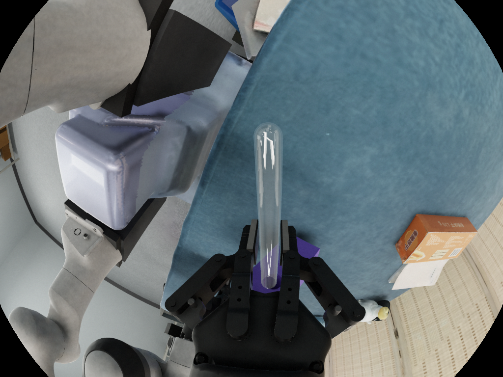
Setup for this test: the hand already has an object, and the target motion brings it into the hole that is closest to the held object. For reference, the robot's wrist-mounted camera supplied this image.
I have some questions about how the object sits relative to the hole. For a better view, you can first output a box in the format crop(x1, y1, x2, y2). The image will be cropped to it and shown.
crop(220, 210, 320, 310)
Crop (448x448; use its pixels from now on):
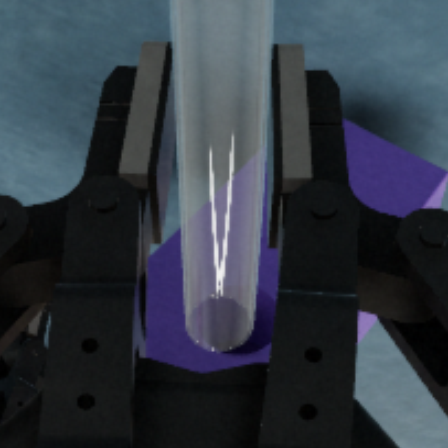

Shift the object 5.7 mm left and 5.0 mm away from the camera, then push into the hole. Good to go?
No. That move goes the wrong way. Move the object 5.7 mm right and 5.0 mm away from the camera. Then guide it straight in.
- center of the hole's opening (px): (238,318)
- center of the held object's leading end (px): (219,323)
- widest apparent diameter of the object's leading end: 68 px
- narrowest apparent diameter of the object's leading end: 57 px
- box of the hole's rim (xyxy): [197, 284, 280, 354]
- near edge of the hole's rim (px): (238,354)
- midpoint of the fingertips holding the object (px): (222,96)
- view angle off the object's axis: 29°
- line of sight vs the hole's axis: 29°
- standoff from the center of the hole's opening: 6.3 mm
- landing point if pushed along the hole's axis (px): (219,332)
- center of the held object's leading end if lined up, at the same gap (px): (239,308)
